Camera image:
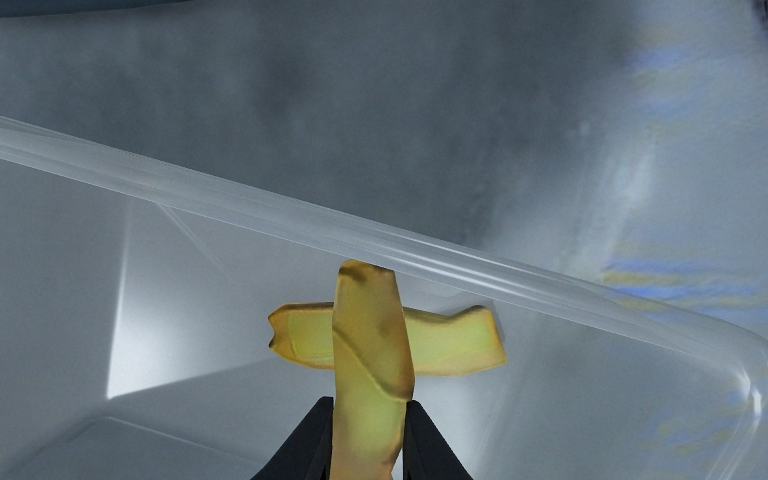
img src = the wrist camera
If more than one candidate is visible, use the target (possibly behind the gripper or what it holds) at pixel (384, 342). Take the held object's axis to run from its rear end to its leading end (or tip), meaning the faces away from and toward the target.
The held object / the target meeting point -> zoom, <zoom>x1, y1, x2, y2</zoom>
<zoom>140, 40, 580, 480</zoom>
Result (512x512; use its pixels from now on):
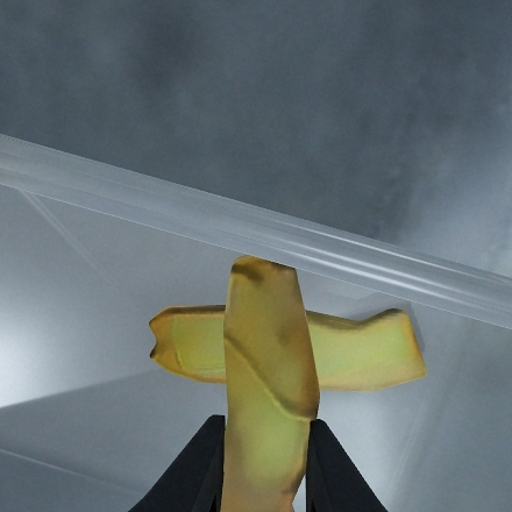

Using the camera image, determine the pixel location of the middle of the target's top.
[284, 351]

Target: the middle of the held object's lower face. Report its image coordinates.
[267, 427]

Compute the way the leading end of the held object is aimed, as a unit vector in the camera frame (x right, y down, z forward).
[-0.01, -0.35, 0.94]

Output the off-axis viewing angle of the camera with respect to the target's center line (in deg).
28

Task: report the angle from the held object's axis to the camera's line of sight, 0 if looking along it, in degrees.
43

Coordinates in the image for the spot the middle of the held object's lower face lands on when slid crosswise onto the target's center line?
[270, 419]

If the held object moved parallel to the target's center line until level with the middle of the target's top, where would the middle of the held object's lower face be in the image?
[282, 357]

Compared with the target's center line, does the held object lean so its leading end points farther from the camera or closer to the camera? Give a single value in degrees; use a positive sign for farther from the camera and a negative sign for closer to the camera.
-6

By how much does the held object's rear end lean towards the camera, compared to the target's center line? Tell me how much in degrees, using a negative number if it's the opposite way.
-6

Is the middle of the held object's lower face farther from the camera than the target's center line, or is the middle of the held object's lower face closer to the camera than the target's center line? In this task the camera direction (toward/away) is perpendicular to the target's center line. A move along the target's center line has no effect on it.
farther

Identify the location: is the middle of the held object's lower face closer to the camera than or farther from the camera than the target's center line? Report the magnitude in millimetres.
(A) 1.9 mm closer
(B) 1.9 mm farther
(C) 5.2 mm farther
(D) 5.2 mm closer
B

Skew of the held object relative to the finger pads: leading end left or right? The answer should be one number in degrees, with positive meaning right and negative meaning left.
0

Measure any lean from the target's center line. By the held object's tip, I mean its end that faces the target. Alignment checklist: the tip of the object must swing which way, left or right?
right
